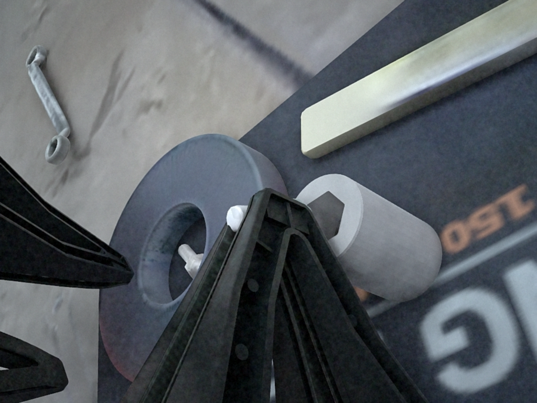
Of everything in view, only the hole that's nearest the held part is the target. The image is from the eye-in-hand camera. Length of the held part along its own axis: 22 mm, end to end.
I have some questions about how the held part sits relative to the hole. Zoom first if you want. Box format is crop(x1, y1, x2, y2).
crop(220, 120, 380, 280)
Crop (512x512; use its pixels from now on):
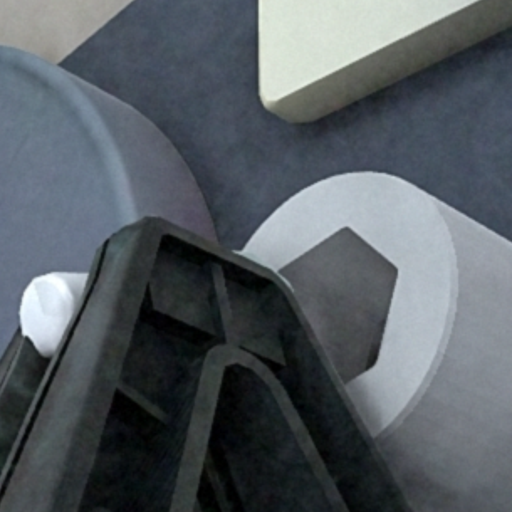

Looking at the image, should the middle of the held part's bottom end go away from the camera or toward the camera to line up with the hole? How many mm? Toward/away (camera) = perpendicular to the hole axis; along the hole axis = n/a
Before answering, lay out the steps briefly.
Leading end at [258, 315], hole at [323, 317]
Gap along the axis ≈ 2.6 mm
Pushed straight in, it lands at [280, 326]
Its miss has a component of 35.0 px away from the camera
Scale that way ≈ 9.1 px/mm
Offset = 35.0 / 9.1 = 3.8 mm
=> 3.8 mm toward

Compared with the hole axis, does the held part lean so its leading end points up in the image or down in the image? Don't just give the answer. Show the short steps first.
Leading end at [258, 315]
20 mm back along its center line: [59, 317]
If it were straight, that would be at [71, 226]
The difference has a component of 86.0 px down in the image
At about 14.22 px/mm, that's 86.0 / 14.22 = 6.0 mm
Its back end leans asin(6.0 / 20) = 17° that way, so its leading end points up in the image
=> Up

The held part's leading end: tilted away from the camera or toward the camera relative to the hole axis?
Away

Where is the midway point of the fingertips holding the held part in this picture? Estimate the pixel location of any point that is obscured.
[139, 315]

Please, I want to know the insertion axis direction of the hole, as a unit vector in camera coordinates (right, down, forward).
[0.69, 0.33, 0.64]

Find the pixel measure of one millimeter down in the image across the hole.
13.1

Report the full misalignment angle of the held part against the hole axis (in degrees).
19

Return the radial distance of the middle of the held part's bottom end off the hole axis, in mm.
4.4
